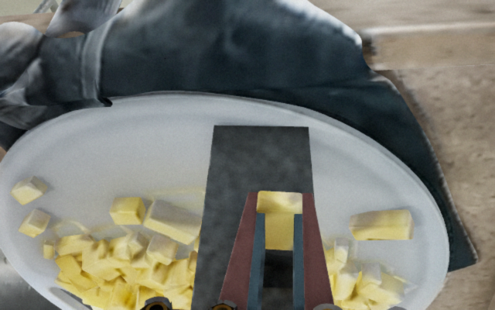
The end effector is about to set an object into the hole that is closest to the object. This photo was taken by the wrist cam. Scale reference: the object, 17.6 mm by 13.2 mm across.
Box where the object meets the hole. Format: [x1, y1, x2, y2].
[210, 160, 360, 310]
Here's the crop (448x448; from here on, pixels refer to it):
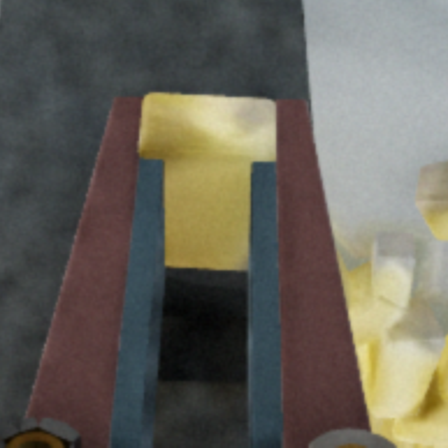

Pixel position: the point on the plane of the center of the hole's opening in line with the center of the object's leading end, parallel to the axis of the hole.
(201, 265)

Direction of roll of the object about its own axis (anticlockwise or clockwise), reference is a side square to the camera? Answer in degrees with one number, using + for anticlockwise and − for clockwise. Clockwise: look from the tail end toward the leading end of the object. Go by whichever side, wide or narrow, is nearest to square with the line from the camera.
0

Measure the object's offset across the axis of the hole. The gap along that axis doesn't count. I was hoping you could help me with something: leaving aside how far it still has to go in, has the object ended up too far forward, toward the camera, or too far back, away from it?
back

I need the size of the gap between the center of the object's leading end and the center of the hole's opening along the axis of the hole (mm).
6.3

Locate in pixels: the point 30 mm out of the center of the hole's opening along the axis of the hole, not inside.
(205, 184)

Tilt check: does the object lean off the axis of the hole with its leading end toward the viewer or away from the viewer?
toward

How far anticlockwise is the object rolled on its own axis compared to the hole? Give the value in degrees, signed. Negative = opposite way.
-3

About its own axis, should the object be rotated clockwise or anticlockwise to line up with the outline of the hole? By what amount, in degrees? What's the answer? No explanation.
3 degrees anticlockwise

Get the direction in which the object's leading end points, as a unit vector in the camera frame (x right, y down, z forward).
[-0.01, 0.86, 0.51]

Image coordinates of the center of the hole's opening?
(197, 323)

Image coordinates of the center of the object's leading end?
(203, 238)

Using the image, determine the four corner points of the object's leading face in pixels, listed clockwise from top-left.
(140, 204), (267, 211), (269, 275), (134, 267)
